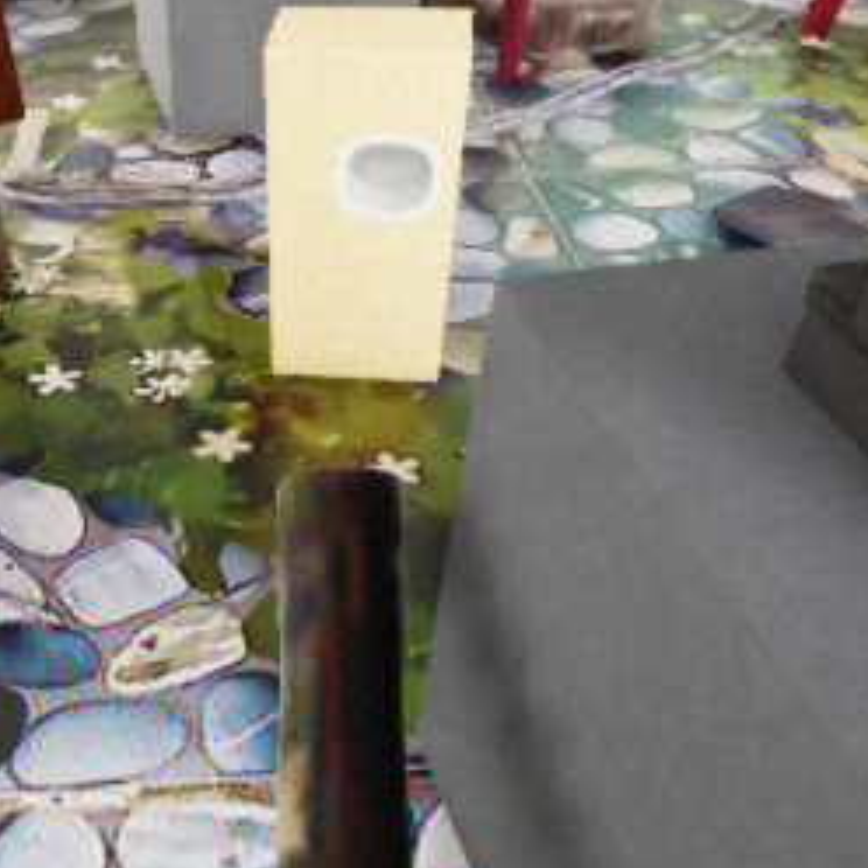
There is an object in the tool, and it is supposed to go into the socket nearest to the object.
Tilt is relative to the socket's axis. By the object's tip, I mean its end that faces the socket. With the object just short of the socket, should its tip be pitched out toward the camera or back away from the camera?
Back away from the camera
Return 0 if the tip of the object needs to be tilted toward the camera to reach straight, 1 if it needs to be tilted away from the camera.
1
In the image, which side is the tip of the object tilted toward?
Left
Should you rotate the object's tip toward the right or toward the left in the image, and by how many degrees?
Toward the right, 6.3°
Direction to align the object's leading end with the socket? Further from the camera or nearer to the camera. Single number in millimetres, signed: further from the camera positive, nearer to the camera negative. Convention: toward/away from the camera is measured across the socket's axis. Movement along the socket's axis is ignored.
14.3
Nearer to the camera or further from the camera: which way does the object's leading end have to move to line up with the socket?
further
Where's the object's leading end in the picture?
(341, 491)
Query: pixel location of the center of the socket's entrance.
(387, 178)
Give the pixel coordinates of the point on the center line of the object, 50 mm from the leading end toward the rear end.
(342, 682)
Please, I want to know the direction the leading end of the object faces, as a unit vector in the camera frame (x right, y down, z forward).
[0.03, -0.87, 0.49]
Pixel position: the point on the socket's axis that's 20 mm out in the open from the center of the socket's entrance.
(384, 203)
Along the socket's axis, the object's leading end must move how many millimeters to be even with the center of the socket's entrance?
Unclear from this far: probably 187 to 231 mm. A closer look would settle it.
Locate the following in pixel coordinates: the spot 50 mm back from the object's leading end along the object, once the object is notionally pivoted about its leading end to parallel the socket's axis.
(319, 649)
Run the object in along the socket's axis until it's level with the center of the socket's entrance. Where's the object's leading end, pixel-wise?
(389, 137)
